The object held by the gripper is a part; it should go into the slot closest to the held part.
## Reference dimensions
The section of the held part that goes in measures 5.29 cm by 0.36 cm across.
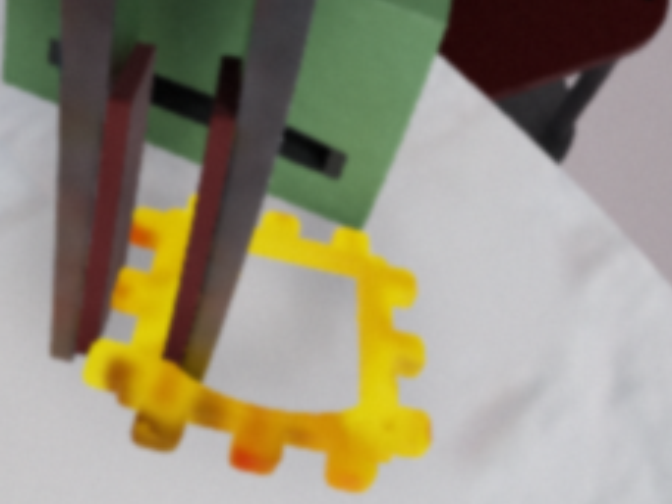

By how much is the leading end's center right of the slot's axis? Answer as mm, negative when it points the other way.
25.5

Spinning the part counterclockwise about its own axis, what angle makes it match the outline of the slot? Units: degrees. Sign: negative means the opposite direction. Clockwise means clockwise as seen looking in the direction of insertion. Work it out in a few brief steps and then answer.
Across its leading end, its midline runs from (190, 196) to (365, 236)
Matched to the slot, that would run from (190, 196) to (365, 236)
So it's rolled about 0°
So: 0

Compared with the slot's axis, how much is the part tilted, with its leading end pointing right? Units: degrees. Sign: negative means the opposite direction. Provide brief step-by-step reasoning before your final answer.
Leading end at (279, 217)
50 mm back along its center line: (259, 445)
If it were straight, that would be at (163, 425)
The difference has a component of 86.2 px right
At about 6.83 px/mm, that's 86.2 / 6.83 = 12.6 mm
Its rear end leans asin(12.6 / 50) = 15° that way, so its leading end points left
So: -15

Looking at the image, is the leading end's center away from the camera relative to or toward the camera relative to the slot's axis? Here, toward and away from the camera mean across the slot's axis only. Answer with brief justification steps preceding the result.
Leading end at (279, 217), slot at (190, 103)
Gap along the axis ≈ 6.5 mm
Pushed straight in, it lands at (289, 196)
Its miss has a component of 26.0 px away from the camera
Scale that way ≈ 4.16 px/mm
Offset = 26.0 / 4.16 = 6.2 mm
So: away

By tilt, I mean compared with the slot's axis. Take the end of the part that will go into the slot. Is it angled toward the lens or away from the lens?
Away from the lens

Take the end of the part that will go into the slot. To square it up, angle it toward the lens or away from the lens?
Toward the lens
